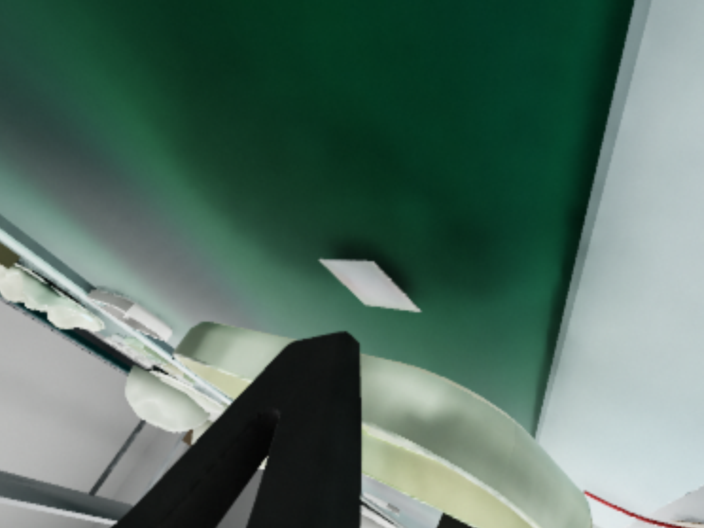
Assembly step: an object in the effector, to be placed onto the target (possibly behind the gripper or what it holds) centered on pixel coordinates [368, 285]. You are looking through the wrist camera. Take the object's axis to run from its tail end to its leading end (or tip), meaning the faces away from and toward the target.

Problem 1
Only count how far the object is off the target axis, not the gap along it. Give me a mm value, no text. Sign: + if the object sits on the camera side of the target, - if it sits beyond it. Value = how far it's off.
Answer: 13.8
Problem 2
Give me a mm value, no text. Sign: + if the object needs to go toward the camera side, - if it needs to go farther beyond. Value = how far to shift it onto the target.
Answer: -13.8
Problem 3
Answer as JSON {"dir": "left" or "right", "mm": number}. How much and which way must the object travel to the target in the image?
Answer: {"dir": "left", "mm": 11.2}
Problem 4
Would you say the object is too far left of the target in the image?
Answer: No
